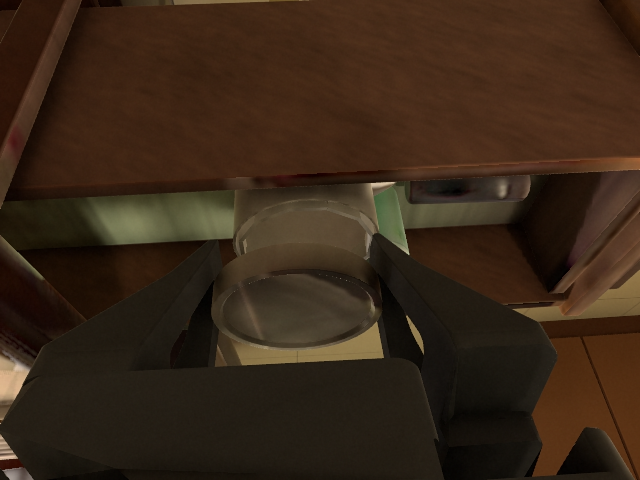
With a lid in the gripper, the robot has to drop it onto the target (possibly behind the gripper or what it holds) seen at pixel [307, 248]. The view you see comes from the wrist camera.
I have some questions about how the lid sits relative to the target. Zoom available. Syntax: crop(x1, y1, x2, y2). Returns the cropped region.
crop(160, 140, 470, 450)
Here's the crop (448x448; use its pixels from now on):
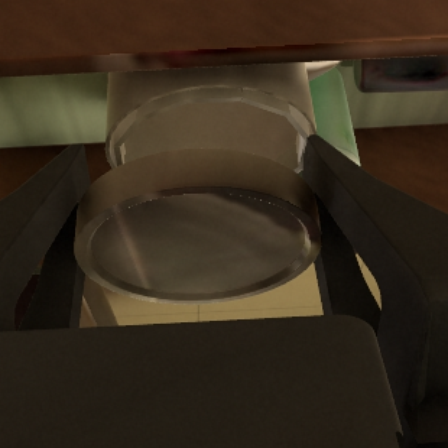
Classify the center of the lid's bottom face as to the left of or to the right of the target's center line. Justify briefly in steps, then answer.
Leading end at (198, 218), target at (212, 157)
Gap along the axis ≈ 16.0 mm
Pushed straight on, it lands at (195, 157)
Its miss has a component of 17.6 px to the left
Scale that way ≈ 4.24 px/mm
Offset = 17.6 / 4.24 = 4.2 mm
Final answer: left
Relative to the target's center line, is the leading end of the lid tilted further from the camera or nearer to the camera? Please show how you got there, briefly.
If it were straight, the lid would be seen about 62° from end-on
It's seen about 59° from end-on
Its rear end leans 62 - 59 = 3° nearer to the camera, so its leading end points further from the camera
Final answer: further
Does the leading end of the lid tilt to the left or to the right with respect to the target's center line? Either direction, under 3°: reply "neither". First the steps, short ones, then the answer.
Leading end at (198, 218)
10 mm back along its center line: (199, 258)
If it were straight, that would be at (200, 259)
The difference has a component of 0.4 px to the left
At about 4.67 px/mm, that's 0.4 / 4.67 = 0.1 mm
Its rear end leans asin(0.1 / 10) = 1° that way, so its leading end points to the right
Final answer: neither
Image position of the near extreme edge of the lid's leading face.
(192, 147)
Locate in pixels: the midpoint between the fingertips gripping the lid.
(196, 160)
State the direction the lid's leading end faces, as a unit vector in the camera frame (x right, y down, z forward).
[-0.06, -0.80, 0.60]
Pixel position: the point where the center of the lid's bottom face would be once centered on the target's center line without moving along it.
(216, 217)
